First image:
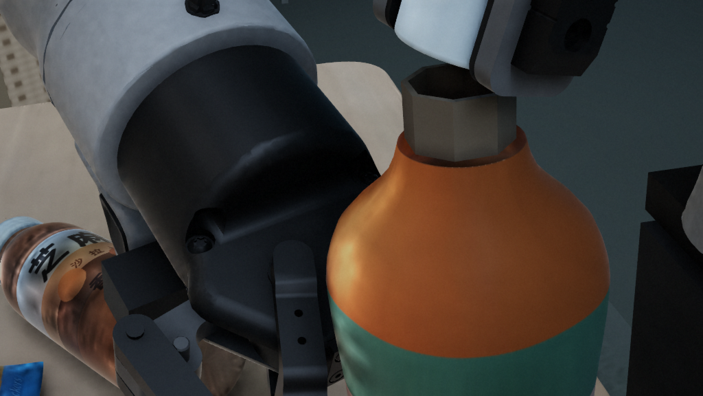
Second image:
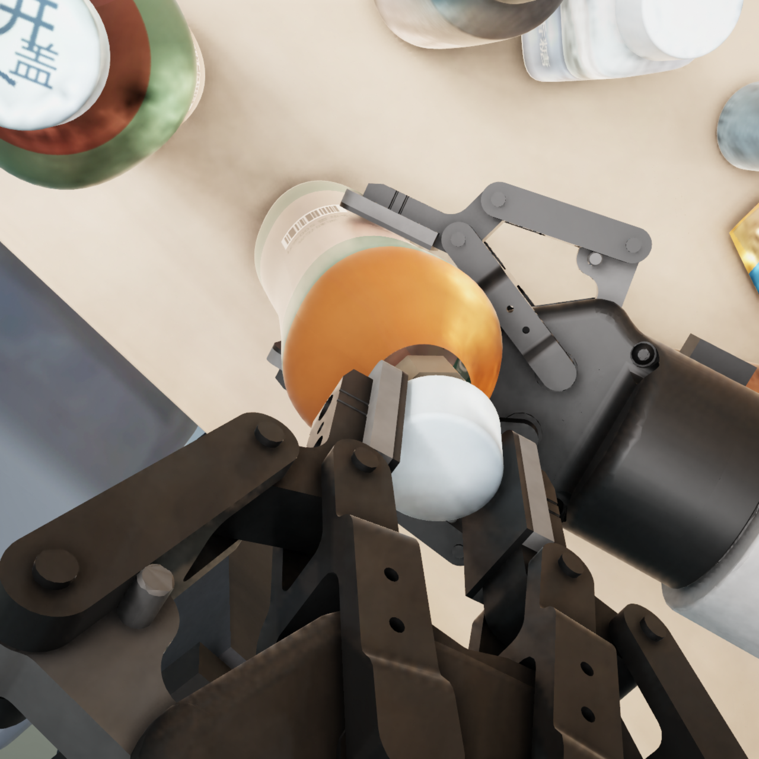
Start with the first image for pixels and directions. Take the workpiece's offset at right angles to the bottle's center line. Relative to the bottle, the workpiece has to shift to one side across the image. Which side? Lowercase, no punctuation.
left
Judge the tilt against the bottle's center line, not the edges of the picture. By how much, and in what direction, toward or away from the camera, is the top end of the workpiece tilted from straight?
5° away from the camera
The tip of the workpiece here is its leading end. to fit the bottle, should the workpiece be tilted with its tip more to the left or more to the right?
right
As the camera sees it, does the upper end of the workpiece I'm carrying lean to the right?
Yes
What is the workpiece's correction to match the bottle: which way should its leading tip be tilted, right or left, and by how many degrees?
Right, 18 degrees
